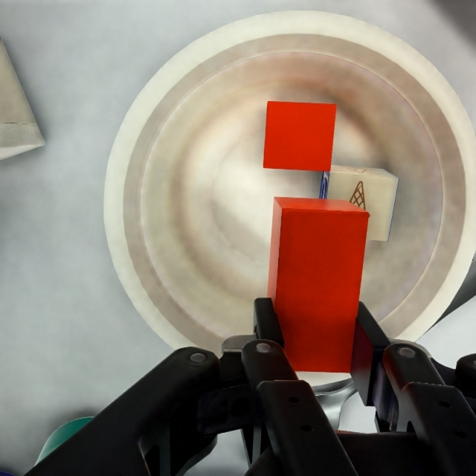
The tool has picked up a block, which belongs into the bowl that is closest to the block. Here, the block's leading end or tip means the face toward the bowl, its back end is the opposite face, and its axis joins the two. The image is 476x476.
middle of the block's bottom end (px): (304, 269)
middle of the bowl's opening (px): (295, 218)
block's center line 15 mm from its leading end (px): (310, 281)
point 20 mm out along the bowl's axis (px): (303, 228)
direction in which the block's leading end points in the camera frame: [-0.02, -0.23, 0.97]
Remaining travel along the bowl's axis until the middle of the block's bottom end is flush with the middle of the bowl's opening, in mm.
Can't tell exactly from nearly end-on: probably 0 to 12 mm. A look from the side would settle it.
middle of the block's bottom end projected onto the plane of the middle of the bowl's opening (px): (302, 265)
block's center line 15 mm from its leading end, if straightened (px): (310, 281)
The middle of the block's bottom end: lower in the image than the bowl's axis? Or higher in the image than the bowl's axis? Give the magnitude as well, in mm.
lower, 20.2 mm
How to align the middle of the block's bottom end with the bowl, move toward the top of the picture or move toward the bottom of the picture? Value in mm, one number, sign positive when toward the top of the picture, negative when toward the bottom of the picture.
20.2
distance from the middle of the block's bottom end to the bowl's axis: 20.5 mm
